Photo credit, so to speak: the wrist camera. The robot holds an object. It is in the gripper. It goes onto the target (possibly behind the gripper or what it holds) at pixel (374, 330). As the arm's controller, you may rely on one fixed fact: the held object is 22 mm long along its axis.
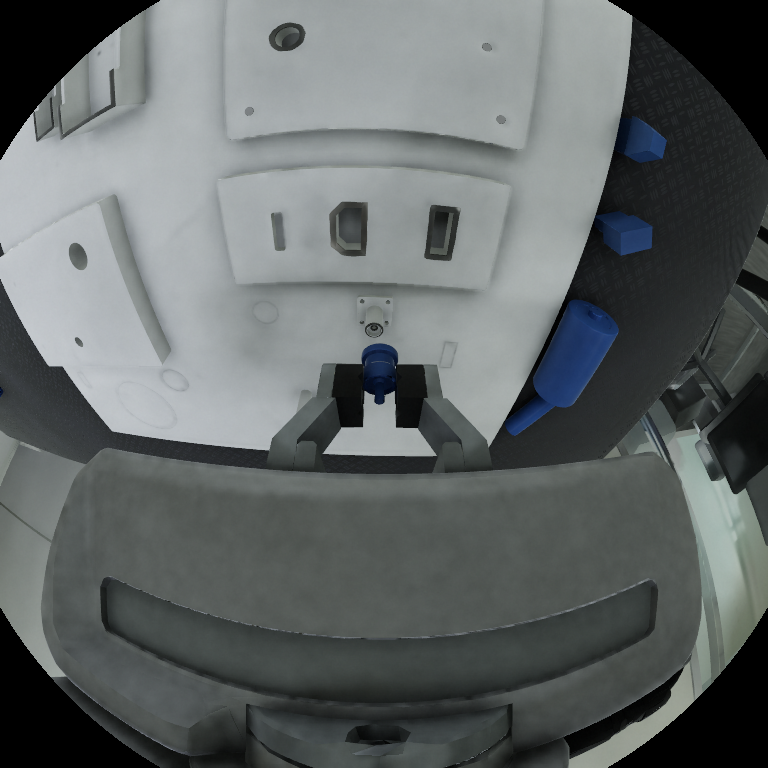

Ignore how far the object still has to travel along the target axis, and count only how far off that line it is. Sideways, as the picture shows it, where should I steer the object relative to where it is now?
Further left

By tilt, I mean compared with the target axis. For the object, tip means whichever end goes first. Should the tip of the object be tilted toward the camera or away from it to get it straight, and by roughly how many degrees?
Away from the camera, 7°

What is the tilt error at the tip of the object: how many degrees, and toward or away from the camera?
7° toward the camera

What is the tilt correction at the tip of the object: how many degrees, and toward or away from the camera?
7° away from the camera

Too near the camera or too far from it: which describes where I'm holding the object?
Too near the camera.

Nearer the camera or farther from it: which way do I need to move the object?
Farther from it.

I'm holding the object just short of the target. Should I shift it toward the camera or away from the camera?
I should shift it away from the camera.
